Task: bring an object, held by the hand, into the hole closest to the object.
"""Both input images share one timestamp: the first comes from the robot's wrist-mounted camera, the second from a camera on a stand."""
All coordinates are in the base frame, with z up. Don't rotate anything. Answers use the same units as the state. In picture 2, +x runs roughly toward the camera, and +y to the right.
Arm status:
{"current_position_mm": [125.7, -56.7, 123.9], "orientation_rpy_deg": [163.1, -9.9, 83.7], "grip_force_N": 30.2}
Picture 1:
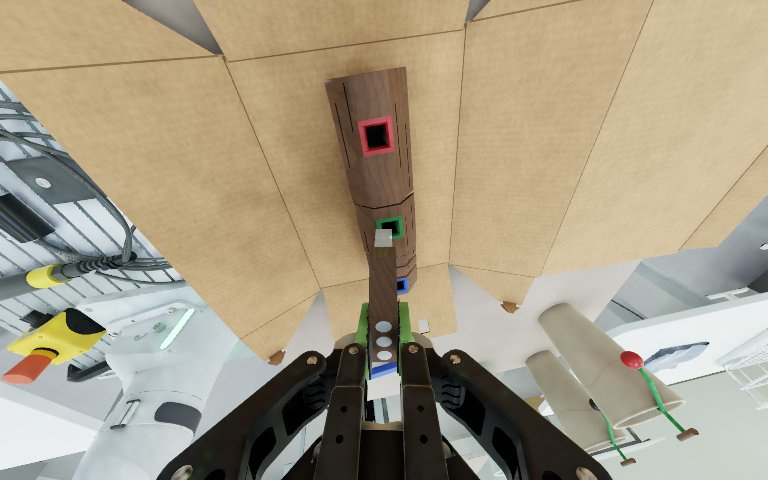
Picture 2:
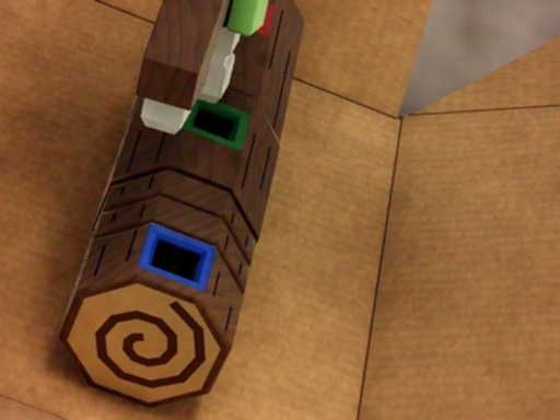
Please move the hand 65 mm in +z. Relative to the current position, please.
[0.0, 0.0, 65.0]

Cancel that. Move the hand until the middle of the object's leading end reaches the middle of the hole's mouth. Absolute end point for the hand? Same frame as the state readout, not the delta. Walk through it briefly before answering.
Now at [125.7, -56.7, 123.9]
Move by [1.5, 6.4, -6.9]
x: 125.7 + 1.5 = 127.2
y: -56.7 + 6.4 = -50.3
z: 123.9 - 6.9 = 117.0
Answer: [127.2, -50.3, 117.0]
